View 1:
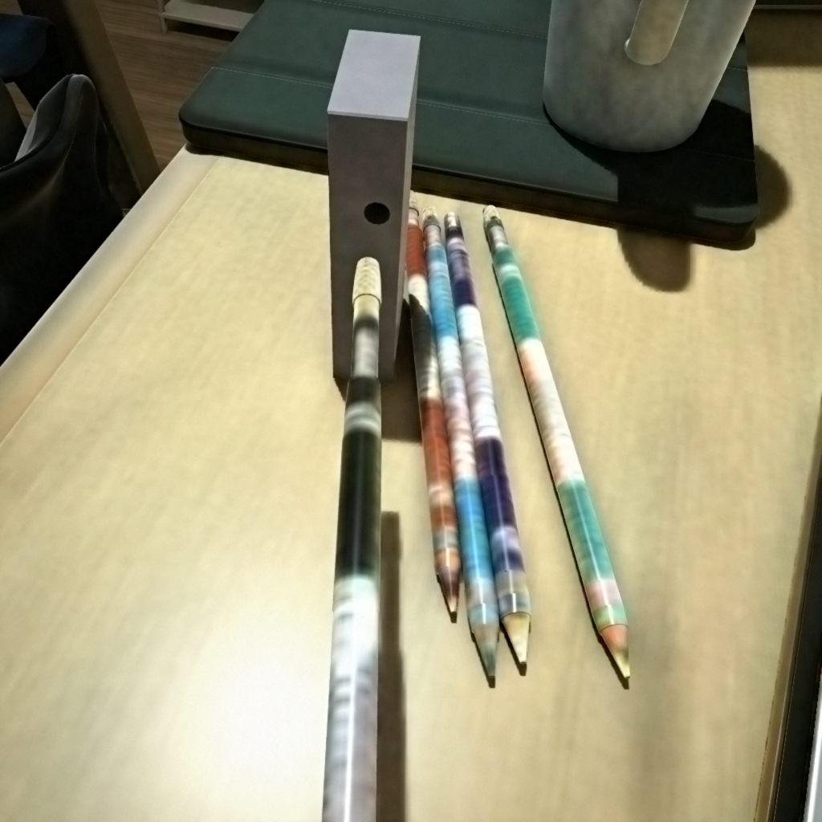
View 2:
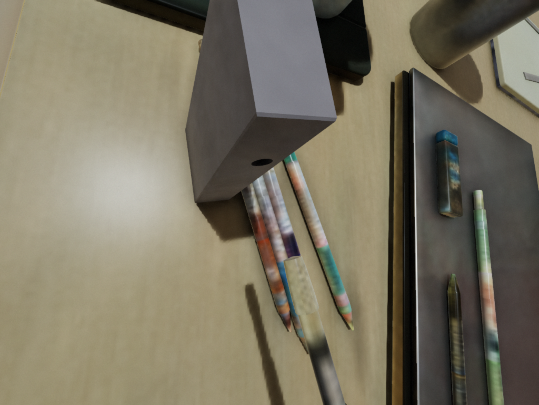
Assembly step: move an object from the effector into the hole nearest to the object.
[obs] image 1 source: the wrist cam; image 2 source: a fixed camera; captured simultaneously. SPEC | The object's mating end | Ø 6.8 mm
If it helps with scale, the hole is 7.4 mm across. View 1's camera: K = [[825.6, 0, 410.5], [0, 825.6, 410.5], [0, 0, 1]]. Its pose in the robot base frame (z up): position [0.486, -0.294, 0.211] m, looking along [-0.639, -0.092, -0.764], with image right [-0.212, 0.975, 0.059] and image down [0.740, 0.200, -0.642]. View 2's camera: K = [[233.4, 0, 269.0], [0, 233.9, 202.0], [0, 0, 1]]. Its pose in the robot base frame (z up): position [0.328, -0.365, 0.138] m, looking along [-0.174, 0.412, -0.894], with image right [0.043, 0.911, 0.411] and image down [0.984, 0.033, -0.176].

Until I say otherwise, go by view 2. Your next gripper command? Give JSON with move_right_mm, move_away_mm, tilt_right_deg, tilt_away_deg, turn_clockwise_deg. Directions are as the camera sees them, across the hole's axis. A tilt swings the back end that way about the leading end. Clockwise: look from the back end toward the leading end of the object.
{"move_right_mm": -4.2, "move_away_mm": 6.2, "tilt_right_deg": -6, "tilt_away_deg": 1, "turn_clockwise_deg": 0}

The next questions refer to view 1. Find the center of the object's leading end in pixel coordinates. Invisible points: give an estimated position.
[368, 265]

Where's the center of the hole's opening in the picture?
[376, 213]

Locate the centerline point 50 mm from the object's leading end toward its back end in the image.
[363, 412]

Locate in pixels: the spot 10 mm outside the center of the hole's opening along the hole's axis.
[373, 236]

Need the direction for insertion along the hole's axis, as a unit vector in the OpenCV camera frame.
[0.08, -0.76, 0.65]

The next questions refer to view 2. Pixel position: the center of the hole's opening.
[262, 162]

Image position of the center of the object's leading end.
[291, 256]

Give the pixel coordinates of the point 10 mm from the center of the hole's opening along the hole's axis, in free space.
[266, 191]

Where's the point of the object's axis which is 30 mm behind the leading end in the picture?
[322, 364]

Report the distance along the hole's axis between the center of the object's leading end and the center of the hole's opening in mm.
31.0 mm

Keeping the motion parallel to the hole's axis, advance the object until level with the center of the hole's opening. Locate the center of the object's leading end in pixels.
[274, 154]

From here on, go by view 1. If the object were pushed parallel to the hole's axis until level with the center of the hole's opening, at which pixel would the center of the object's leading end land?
[381, 191]

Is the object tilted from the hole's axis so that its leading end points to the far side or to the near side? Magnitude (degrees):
Far side, 4.0 degrees

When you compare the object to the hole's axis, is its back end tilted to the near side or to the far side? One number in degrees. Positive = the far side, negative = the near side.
-4.0
